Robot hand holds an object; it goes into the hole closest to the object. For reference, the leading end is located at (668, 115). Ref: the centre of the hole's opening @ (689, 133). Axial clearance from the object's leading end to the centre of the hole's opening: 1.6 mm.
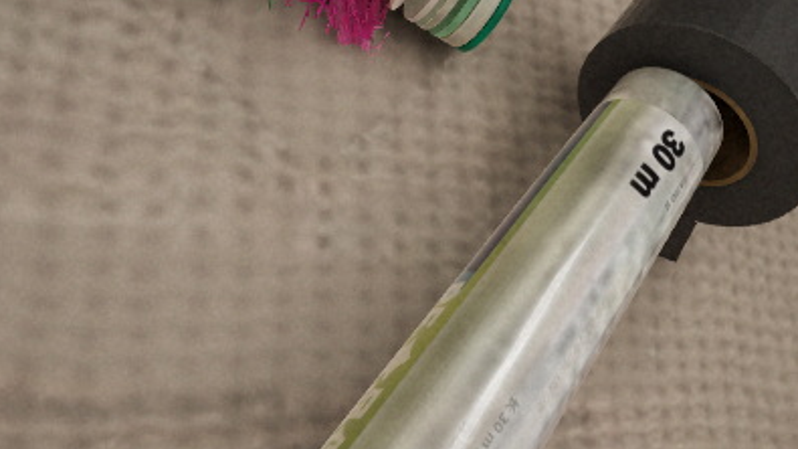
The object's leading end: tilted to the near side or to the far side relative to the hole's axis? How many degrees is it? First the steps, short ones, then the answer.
Leading end at (668, 115)
50 mm back along its center line: (593, 222)
If it were straight, that would be at (595, 225)
The difference has a component of 1.0 px to the near side
At about 2.16 px/mm, that's 1.0 / 2.16 = 0.5 mm
Its tail end leans asin(0.5 / 50) = 1° that way, so its leading end points to the far side
Answer: 1 degree to the far side

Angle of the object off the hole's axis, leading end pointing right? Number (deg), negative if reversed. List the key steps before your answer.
Leading end at (668, 115)
50 mm back along its center line: (593, 222)
If it were straight, that would be at (595, 225)
The difference has a component of 3.1 px left
At about 3.71 px/mm, that's 3.1 / 3.71 = 0.8 mm
Its tail end leans asin(0.8 / 50) = 1° that way, so its leading end points right
Answer: 1

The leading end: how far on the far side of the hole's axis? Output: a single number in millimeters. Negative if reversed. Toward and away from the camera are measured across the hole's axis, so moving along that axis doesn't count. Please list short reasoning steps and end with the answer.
Leading end at (668, 115), hole at (689, 133)
Gap along the axis ≈ 1.6 mm
Pushed straight in, it lands at (670, 112)
Its miss has a component of 7.6 px to the near side
Scale that way ≈ 2.27 px/mm
Offset = 7.6 / 2.27 = 3.3 mm
Answer: -3.3
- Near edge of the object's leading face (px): (691, 76)
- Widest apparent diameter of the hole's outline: 126 px
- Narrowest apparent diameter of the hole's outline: 88 px
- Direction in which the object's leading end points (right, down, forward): [0.49, -0.60, 0.64]
